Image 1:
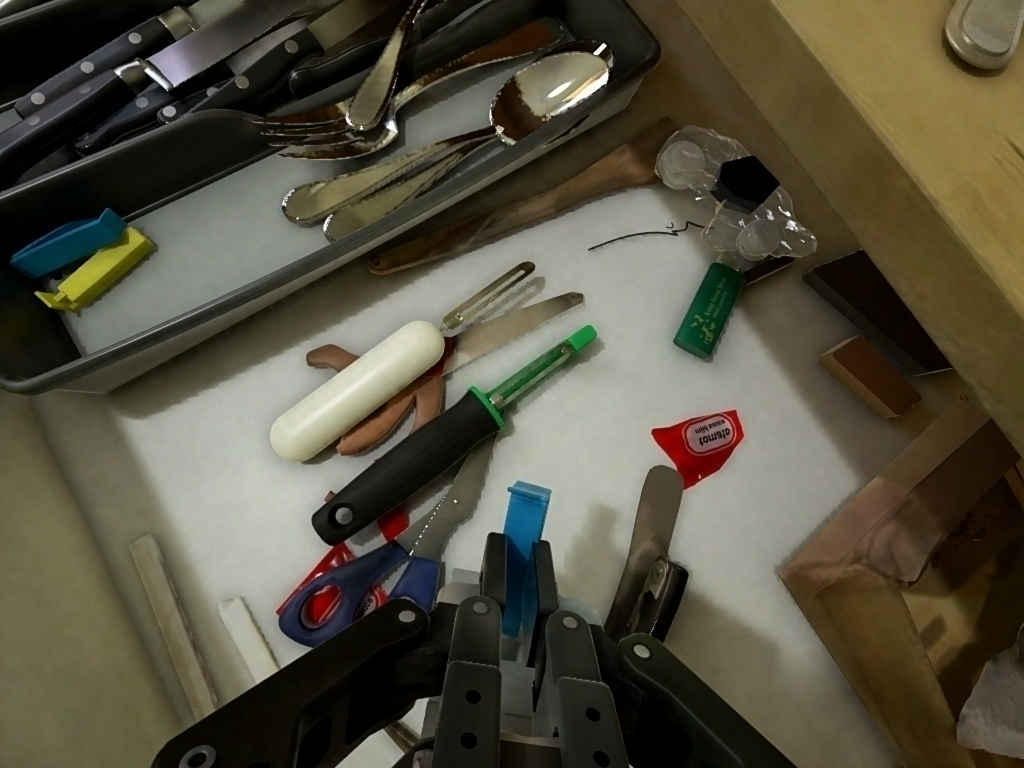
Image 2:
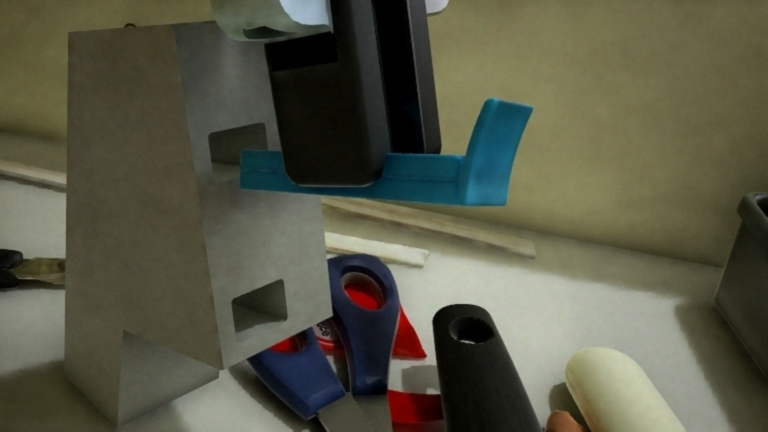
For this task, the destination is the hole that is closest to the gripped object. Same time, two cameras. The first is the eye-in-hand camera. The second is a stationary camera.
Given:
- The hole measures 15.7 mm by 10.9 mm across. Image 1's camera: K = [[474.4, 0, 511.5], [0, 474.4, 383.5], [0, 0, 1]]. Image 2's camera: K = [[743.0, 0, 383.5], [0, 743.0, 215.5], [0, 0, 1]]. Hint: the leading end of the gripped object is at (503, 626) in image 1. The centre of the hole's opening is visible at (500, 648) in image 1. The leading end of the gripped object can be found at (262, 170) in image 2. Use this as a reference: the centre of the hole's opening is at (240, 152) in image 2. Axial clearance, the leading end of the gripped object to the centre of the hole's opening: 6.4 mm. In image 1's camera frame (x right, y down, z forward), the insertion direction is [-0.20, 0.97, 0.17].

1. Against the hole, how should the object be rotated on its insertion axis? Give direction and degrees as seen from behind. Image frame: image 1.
Anticlockwise 14°
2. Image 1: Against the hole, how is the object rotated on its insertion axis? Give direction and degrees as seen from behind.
Clockwise 14°
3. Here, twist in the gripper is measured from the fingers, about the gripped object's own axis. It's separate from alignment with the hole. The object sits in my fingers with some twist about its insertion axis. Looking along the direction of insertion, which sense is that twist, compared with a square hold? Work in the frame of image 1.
Clockwise
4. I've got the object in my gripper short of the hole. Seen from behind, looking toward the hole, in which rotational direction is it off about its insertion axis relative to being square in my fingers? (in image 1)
Clockwise
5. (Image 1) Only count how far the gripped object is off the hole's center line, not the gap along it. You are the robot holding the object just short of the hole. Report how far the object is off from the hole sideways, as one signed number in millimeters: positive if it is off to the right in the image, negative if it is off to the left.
-0.9 mm
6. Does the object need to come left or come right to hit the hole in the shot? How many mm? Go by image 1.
Right, 0.9 mm
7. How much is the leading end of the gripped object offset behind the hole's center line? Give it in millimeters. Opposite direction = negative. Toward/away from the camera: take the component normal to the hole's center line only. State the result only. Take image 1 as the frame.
3.5
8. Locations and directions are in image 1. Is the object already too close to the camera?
No
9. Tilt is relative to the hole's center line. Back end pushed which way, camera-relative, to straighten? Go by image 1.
Away from the camera.
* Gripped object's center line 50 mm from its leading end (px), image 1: (528, 506)
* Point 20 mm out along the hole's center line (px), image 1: (511, 600)
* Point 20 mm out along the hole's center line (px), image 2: (303, 158)
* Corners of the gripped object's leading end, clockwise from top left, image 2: (239, 149), (286, 152), (285, 190), (237, 188)
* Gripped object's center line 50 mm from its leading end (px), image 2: (455, 177)
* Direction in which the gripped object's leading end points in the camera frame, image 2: [-0.76, -0.06, 0.64]
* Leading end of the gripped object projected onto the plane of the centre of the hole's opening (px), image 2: (243, 168)
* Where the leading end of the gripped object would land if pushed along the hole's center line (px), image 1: (499, 641)
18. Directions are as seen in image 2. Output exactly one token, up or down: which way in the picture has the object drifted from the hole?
down
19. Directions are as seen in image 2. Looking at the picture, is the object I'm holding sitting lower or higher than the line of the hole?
lower
